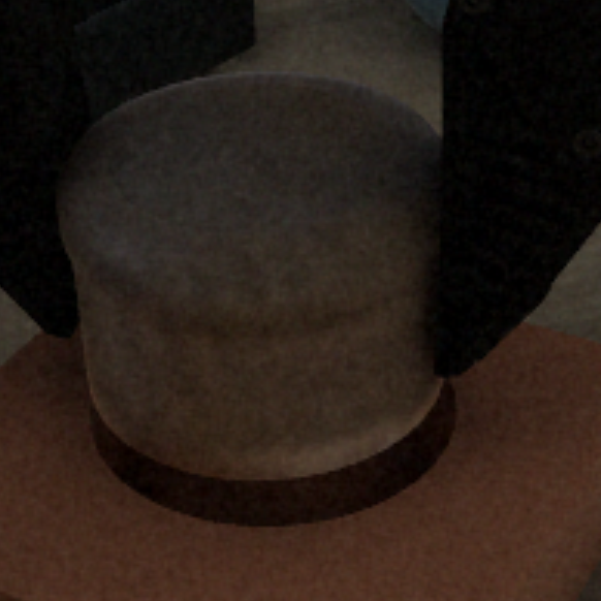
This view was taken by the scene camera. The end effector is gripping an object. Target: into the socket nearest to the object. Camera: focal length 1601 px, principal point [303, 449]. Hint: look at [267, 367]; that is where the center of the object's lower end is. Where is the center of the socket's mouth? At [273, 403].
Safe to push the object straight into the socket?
Not yet. Move the object 1 mm toward the camera. Then guide it straight in.
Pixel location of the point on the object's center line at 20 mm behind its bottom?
[261, 275]
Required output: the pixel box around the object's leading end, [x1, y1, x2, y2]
[90, 267, 445, 485]
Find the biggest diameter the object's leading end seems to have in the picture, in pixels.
356
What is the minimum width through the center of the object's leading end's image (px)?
216
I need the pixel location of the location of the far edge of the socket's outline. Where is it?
[268, 300]
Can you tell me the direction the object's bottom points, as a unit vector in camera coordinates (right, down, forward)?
[0.03, 0.76, 0.65]
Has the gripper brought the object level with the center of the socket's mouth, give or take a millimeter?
no
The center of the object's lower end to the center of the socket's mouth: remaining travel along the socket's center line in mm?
8 mm
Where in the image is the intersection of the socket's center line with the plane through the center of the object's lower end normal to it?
[272, 370]
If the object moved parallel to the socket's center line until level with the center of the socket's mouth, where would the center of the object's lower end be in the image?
[268, 400]
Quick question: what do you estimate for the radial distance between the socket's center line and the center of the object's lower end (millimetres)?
1
